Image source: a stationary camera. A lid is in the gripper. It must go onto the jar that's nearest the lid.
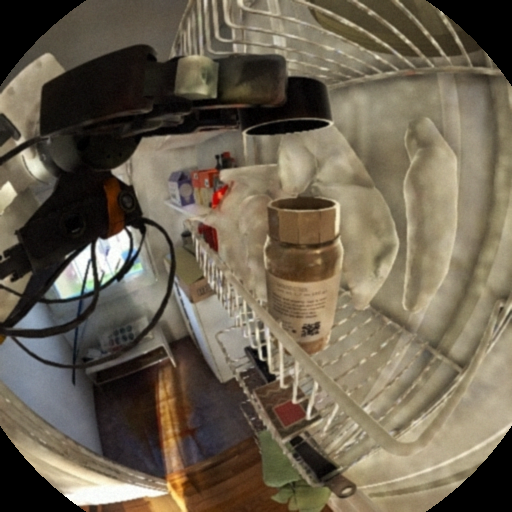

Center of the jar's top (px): (303, 202)
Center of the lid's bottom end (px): (287, 128)
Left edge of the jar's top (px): (266, 203)
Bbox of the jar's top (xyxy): [267, 196, 339, 211]
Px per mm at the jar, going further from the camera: 0.4
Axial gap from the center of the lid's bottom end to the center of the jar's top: 38.8 mm
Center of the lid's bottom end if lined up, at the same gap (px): (299, 129)
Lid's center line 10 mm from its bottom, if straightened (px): (286, 108)
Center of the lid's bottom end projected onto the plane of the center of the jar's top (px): (291, 204)

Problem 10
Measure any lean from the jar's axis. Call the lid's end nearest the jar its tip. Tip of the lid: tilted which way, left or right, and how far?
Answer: 4° to the right

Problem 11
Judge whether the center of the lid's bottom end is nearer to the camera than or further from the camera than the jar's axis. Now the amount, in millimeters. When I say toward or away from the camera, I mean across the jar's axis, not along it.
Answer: Can't tell exactly from this view: probably between 11.0 mm nearer and 0.0 mm. I'd look again from closer, or from another side.

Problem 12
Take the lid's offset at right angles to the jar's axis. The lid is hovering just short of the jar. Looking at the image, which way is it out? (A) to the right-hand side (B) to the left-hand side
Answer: B

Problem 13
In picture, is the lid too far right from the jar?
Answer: No
